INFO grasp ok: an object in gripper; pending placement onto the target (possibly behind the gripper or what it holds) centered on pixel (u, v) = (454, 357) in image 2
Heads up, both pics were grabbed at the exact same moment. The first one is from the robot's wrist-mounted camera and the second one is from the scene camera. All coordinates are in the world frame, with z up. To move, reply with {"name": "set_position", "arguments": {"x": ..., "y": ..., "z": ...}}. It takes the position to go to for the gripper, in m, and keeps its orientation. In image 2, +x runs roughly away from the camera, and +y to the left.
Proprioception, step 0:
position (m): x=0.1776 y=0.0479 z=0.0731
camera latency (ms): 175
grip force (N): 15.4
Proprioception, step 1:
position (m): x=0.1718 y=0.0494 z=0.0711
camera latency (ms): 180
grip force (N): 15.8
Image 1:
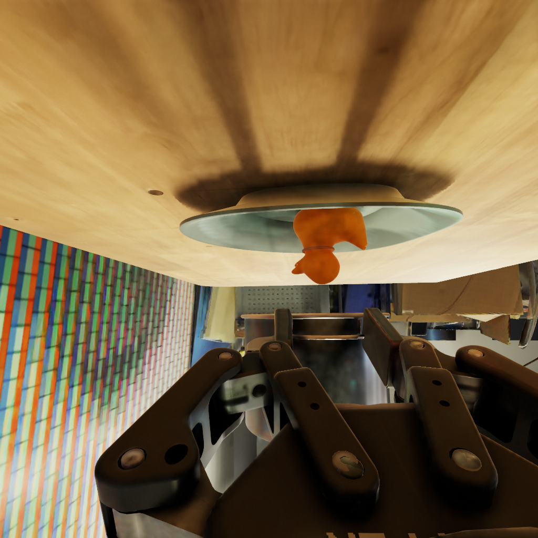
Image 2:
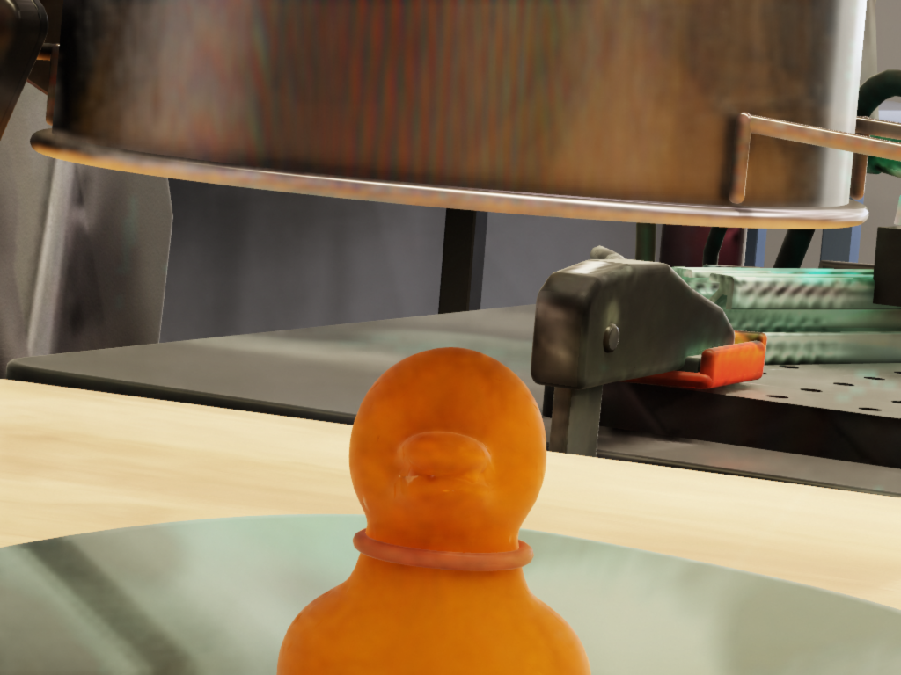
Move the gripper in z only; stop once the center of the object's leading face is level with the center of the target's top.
{"name": "set_position", "arguments": {"x": 0.1718, "y": 0.0494, "z": 0.0506}}
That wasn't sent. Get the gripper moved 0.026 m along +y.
{"name": "set_position", "arguments": {"x": 0.1718, "y": 0.0754, "z": 0.0711}}
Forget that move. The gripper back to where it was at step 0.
{"name": "set_position", "arguments": {"x": 0.1776, "y": 0.0479, "z": 0.0731}}
